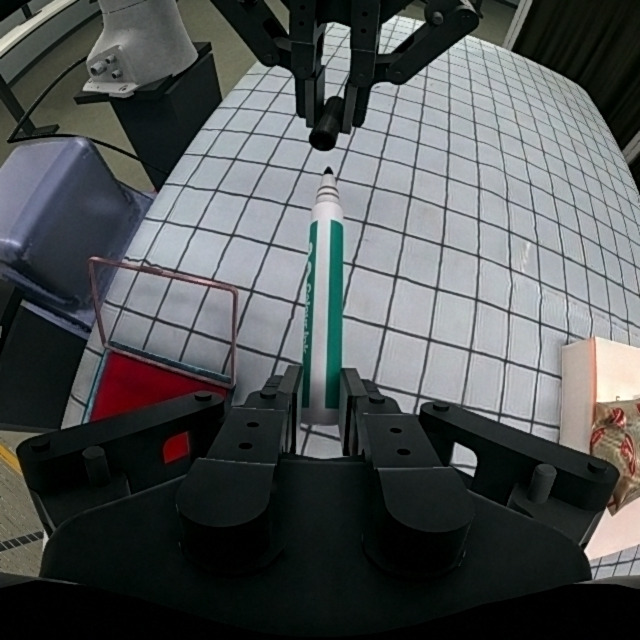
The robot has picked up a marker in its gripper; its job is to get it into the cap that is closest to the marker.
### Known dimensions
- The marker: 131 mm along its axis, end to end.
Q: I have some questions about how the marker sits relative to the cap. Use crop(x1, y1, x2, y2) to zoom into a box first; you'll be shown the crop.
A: crop(280, 110, 400, 230)
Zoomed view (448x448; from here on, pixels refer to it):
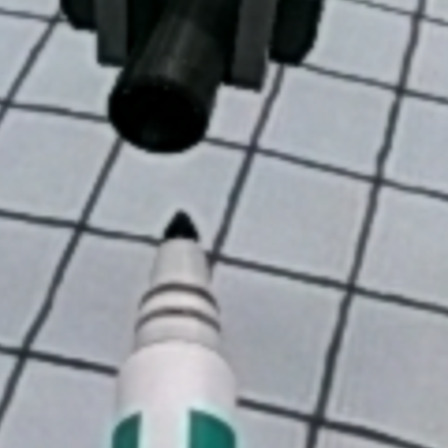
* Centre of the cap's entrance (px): (156, 117)
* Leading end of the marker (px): (181, 213)
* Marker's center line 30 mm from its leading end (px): (176, 374)
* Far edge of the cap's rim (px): (147, 146)
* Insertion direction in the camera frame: [0.22, -0.92, 0.33]
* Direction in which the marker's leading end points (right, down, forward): [0.04, -0.96, 0.29]
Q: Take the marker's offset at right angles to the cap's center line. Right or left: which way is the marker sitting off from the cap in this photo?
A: right
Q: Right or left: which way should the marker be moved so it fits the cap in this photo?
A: left
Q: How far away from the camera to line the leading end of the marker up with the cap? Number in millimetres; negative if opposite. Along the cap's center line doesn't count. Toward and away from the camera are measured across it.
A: -1.6
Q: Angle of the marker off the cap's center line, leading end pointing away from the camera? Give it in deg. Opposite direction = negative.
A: -0.8
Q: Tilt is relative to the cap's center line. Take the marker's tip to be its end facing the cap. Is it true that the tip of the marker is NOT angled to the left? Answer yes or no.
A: no
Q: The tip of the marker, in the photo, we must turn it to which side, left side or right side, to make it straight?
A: right
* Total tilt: 11.4°
